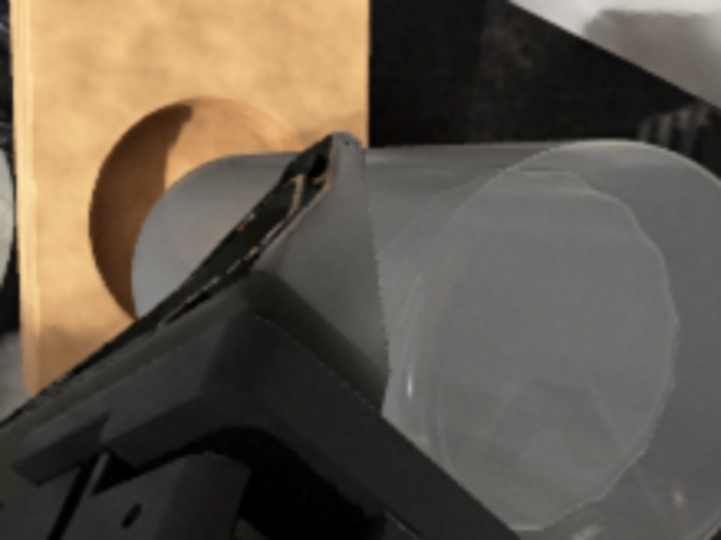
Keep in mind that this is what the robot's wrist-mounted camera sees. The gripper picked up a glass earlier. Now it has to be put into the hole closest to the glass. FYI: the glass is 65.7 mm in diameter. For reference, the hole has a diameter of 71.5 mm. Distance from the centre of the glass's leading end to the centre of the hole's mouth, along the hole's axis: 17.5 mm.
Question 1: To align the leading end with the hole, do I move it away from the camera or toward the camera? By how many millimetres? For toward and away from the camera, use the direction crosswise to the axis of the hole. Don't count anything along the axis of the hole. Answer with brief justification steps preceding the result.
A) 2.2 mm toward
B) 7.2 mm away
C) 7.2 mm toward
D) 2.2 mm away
Leading end at (248, 275), hole at (212, 224)
Gap along the axis ≈ 17.5 mm
Pushed straight in, it lands at (228, 270)
Its miss has a component of 23.5 px away from the camera
Scale that way ≈ 3.28 px/mm
Offset = 23.5 / 3.28 = 7.2 mm
Answer: C
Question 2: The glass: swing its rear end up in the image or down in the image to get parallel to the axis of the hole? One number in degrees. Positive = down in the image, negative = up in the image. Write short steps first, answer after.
Leading end at (248, 275)
50 mm back along its center line: (322, 296)
If it were straight, that would be at (323, 291)
The difference has a component of 4.7 px down in the image
At about 4.49 px/mm, that's 4.7 / 4.49 = 1.0 mm
Its rear end leans asin(1.0 / 50) = 1° that way, so its leading end points up in the image
Answer: -1
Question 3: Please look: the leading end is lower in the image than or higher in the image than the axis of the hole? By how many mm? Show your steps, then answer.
Leading end at (248, 275), hole at (212, 224)
Gap along the axis ≈ 17.5 mm
Pushed straight in, it lands at (228, 270)
Its miss has a component of 43.6 px down in the image
Scale that way ≈ 3.46 px/mm
Offset = 43.6 / 3.46 = 12.6 mm
Answer: 12.6 mm lower
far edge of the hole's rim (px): (324, 241)
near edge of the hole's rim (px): (90, 204)
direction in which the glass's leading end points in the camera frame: [-0.28, -0.14, 0.95]
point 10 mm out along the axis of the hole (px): (222, 224)
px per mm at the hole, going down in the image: 3.5
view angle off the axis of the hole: 17°
